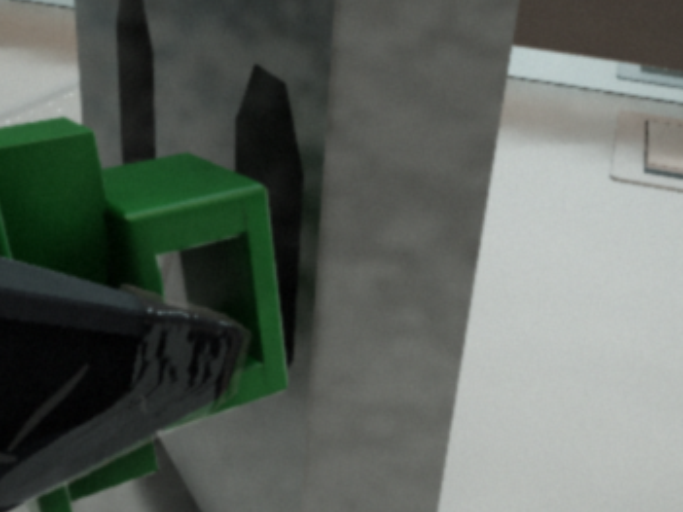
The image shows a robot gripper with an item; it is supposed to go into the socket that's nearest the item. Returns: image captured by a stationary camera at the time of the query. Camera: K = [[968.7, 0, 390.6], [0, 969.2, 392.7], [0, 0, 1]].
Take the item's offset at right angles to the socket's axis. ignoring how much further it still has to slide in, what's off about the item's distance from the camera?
it's too close

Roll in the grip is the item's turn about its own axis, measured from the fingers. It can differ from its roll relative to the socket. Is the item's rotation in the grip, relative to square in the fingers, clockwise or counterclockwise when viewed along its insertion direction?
Counterclockwise

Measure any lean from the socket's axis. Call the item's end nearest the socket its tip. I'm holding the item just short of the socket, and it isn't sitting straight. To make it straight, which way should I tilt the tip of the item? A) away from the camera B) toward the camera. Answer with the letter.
B

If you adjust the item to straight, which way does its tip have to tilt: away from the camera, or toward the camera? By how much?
Toward the camera, 4 degrees

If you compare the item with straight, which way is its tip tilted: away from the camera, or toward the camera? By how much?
Away from the camera, 4 degrees

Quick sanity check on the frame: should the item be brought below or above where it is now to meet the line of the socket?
Above

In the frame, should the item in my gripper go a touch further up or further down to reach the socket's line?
up

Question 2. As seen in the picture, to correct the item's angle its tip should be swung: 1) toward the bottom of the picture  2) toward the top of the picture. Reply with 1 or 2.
1
